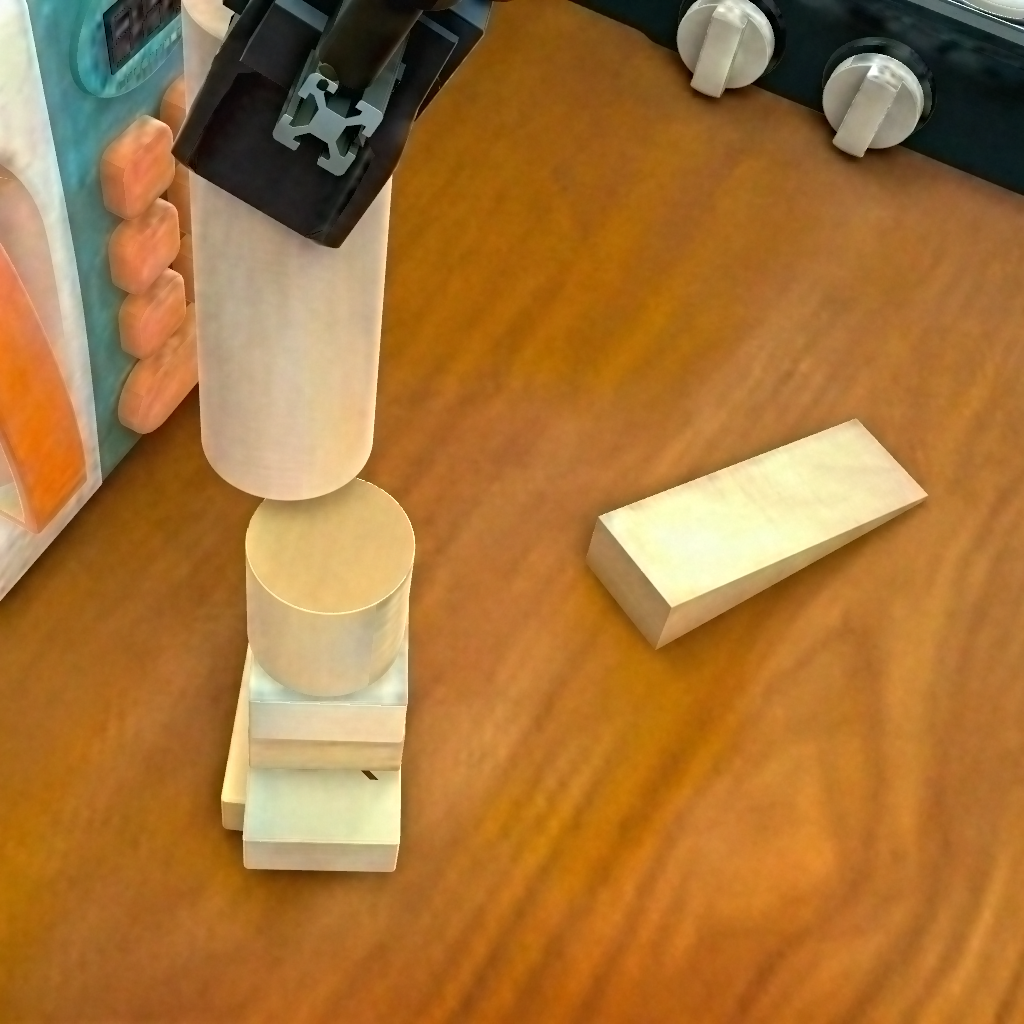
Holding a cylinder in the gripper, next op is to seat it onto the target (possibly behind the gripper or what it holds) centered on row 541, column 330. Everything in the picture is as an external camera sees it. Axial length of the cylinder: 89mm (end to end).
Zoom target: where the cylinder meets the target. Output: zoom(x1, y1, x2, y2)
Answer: zoom(30, 170, 540, 680)
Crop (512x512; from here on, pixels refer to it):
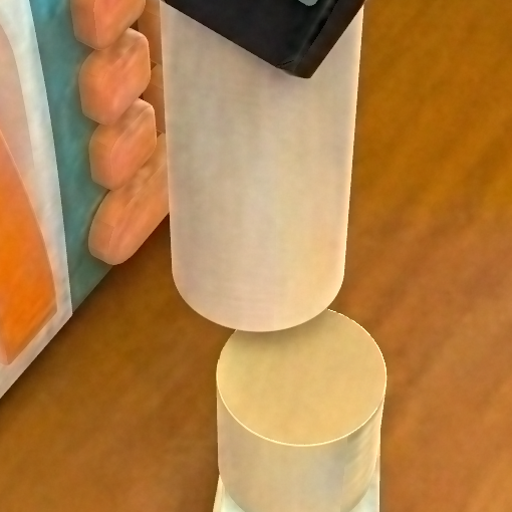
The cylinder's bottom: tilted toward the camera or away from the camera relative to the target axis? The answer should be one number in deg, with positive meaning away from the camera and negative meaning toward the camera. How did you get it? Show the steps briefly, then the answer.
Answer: Bottom at (258, 268)
30 mm back along its center line: (260, 142)
If it were straight, that would be at (260, 153)
The difference has a component of 12.1 px away from the camera
At about 4.69 px/mm, that's 12.1 / 4.69 = 2.6 mm
Its top leans asin(2.6 / 30) = 5° that way, so its bottom points toward the camera
=> -5
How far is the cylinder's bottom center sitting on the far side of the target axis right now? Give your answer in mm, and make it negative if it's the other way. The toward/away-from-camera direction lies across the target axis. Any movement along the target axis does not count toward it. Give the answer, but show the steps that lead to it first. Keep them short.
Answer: Bottom at (258, 268), target at (302, 372)
Gap along the axis ≈ 8.1 mm
Pushed straight on, it lands at (258, 296)
Its miss has a component of 75.3 px away from the camera
Scale that way ≈ 4.63 px/mm
Offset = 75.3 / 4.63 = 16.3 mm
=> 16.3
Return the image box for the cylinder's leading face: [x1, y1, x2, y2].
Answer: [172, 207, 343, 333]
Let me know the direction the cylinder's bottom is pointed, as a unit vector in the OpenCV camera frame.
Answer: [-0.12, 0.64, 0.76]
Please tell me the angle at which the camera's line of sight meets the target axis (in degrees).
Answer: 34
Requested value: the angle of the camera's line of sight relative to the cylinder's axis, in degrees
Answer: 42
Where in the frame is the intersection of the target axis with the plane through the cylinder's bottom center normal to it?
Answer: (303, 346)
